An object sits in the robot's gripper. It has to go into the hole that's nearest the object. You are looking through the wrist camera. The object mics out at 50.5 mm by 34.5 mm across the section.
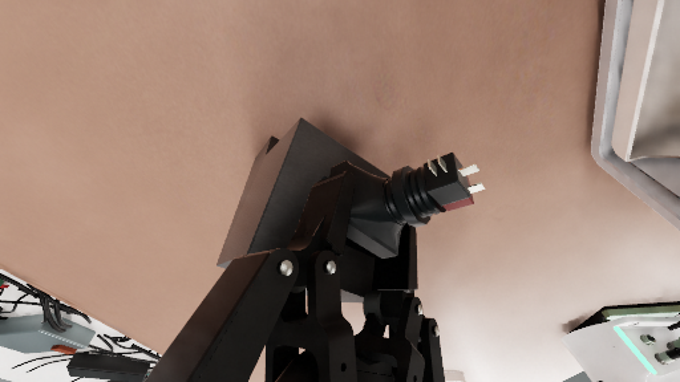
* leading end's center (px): (357, 214)
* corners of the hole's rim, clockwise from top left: (322, 174), (382, 209), (375, 258), (307, 227)
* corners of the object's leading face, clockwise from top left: (330, 166), (383, 208), (382, 260), (320, 222)
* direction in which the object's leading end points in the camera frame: [-0.75, 0.32, 0.58]
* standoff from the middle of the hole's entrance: 17.6 mm
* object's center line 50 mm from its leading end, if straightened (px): (433, 186)
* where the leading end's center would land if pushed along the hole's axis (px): (338, 221)
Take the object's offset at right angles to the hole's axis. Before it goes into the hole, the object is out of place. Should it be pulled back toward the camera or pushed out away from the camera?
Pushed out
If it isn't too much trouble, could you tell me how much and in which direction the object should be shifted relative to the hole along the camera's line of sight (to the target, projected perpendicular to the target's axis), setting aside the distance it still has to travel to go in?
9.0 mm away from the camera
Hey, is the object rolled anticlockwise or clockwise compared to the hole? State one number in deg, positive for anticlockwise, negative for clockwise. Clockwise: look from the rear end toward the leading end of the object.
1
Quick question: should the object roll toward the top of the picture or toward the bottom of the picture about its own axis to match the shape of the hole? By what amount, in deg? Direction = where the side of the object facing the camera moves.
up, 1 degree
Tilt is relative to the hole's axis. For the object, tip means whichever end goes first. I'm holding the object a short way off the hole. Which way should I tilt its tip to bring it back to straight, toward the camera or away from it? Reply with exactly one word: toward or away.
away
